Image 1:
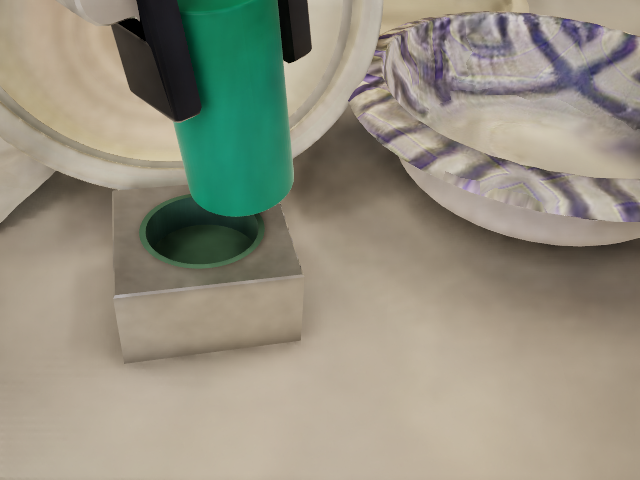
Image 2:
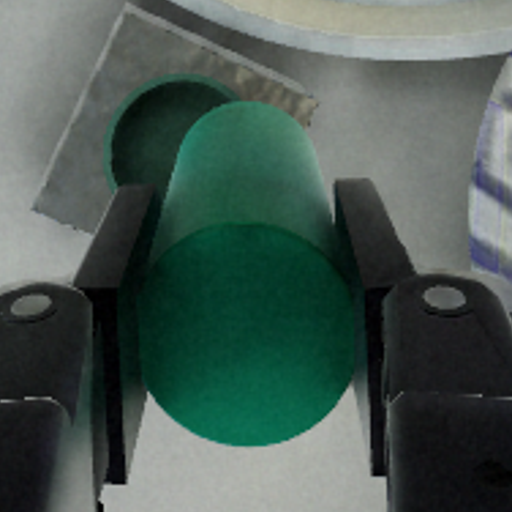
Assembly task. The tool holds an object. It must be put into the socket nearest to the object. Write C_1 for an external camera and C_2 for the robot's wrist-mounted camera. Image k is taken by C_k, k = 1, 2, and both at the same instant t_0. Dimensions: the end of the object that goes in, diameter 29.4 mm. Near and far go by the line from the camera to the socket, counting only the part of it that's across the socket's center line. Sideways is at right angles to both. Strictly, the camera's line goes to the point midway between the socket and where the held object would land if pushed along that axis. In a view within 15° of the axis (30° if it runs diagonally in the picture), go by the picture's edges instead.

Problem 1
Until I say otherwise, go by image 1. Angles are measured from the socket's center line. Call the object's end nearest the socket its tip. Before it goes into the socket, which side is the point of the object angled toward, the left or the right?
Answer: It's angled toward the right.

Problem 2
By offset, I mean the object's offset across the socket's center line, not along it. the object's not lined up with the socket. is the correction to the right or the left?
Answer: to the left

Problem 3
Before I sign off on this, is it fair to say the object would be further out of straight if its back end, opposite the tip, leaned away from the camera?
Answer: No

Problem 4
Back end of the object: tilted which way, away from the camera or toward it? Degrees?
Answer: Toward the camera, 7°

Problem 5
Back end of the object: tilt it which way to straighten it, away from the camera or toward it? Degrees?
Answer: Away from the camera, 7°

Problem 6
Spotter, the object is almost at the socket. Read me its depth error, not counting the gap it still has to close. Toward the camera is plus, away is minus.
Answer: -5.8 mm

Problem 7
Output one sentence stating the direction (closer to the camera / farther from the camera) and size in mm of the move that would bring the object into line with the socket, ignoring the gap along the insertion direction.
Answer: Move it 5.8 mm closer to the camera.
